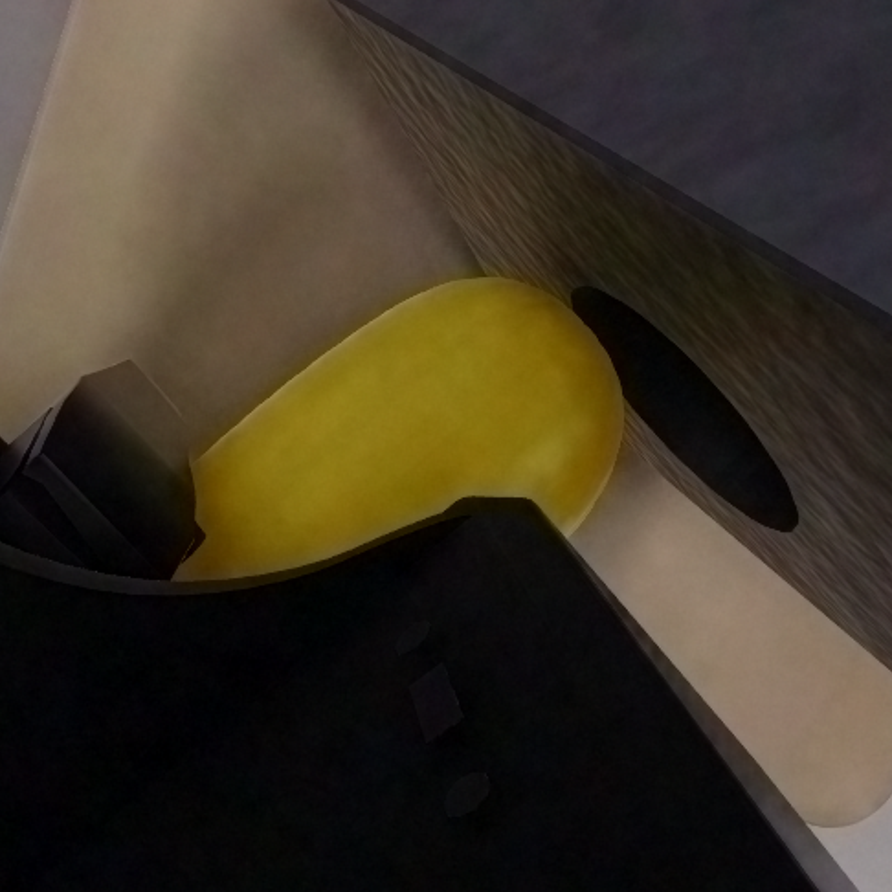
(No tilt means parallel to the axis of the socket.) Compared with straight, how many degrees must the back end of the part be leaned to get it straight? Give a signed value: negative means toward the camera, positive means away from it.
+4°
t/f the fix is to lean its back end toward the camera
false
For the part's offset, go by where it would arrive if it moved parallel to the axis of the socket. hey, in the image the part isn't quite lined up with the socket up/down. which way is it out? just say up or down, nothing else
up
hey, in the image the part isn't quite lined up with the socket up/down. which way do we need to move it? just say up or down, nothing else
down
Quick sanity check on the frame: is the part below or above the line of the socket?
Above
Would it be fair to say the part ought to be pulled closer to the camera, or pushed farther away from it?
pulled
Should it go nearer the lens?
Yes
